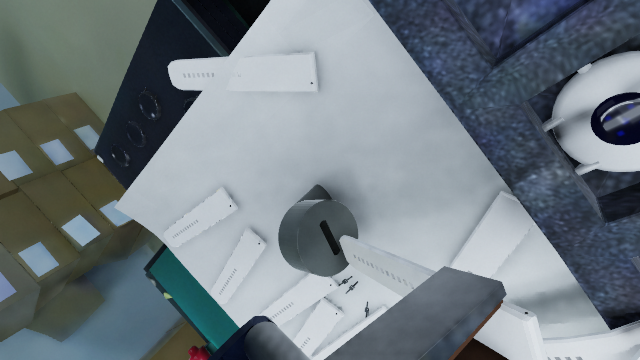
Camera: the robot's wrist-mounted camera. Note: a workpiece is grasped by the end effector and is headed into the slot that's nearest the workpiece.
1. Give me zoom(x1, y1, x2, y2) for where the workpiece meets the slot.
zoom(280, 130, 480, 330)
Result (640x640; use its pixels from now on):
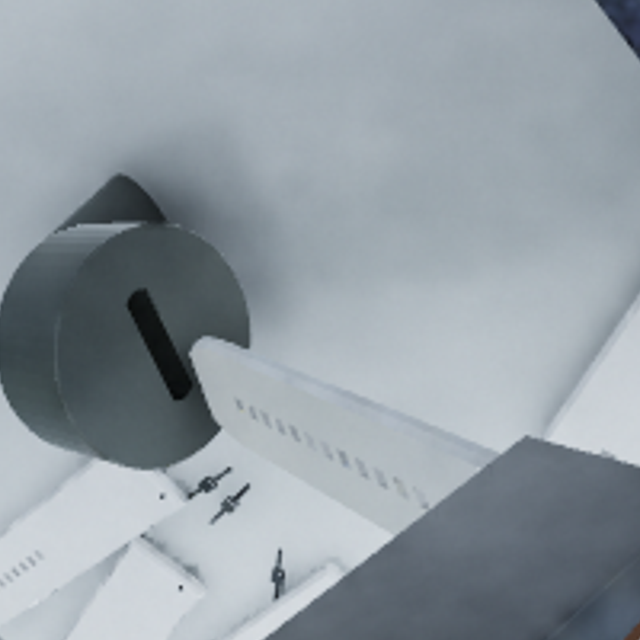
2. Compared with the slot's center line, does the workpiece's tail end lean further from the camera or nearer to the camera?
Nearer
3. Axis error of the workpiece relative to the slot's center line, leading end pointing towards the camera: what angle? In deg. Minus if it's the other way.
-11
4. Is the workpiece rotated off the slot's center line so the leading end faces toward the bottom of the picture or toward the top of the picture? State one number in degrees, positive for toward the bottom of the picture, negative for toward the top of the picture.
-8
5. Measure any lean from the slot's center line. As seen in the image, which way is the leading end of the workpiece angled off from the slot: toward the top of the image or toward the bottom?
top
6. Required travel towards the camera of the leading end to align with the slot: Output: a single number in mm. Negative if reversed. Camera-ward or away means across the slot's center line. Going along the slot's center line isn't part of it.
9.5
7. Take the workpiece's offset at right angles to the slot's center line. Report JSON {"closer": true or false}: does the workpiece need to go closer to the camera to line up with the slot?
{"closer": true}
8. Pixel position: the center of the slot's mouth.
[160, 345]
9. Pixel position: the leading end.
[203, 378]
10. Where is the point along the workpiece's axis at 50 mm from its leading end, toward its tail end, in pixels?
[360, 459]
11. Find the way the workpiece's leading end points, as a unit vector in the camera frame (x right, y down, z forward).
[-0.38, -0.05, 0.92]
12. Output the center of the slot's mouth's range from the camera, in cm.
20.6 cm
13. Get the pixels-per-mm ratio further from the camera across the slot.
4.5
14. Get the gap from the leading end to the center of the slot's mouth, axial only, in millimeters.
1.8 mm
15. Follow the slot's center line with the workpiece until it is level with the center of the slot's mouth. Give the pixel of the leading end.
[197, 377]
